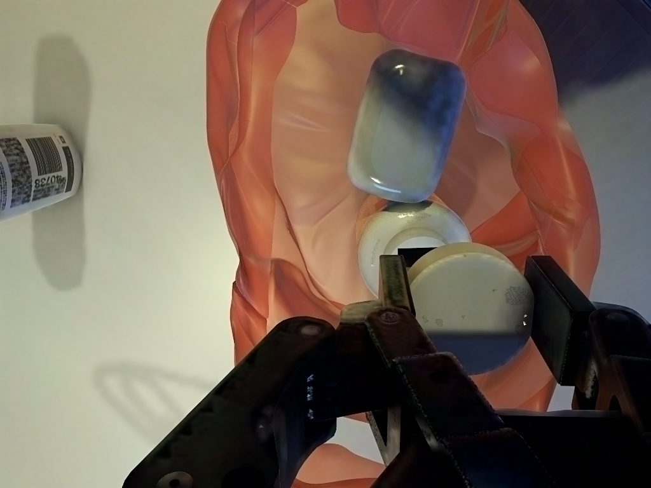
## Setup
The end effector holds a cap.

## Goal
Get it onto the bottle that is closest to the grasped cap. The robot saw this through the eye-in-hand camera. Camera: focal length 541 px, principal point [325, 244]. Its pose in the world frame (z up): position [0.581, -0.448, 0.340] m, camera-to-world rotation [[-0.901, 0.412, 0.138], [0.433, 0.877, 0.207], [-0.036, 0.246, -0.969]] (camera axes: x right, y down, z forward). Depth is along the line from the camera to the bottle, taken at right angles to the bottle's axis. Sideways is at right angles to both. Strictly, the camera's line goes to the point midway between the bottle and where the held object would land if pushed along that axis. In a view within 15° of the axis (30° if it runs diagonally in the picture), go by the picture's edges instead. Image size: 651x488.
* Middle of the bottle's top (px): [421, 270]
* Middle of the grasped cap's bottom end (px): [460, 302]
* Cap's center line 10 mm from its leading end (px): [467, 315]
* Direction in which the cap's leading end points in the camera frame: [0.05, -0.28, 0.96]
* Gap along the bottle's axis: 69.5 mm
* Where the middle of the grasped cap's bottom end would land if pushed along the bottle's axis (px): [428, 246]
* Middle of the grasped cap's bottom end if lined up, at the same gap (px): [451, 334]
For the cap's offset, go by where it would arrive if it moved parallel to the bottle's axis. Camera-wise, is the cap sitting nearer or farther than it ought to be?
nearer
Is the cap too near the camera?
Yes
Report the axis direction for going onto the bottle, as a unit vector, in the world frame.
[0.00, 0.00, -1.00]
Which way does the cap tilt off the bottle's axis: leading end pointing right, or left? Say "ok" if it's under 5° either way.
ok
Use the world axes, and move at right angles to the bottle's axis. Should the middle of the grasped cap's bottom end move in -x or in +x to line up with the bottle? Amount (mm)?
6.8 mm +x
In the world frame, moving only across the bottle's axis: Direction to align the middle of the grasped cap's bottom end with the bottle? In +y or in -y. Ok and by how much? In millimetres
8.9 mm +y
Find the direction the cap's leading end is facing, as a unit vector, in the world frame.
[-0.02, -0.03, -1.00]
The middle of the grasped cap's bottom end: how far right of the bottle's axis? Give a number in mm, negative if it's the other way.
7.2
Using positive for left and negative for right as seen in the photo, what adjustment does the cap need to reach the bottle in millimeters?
+7.2 mm
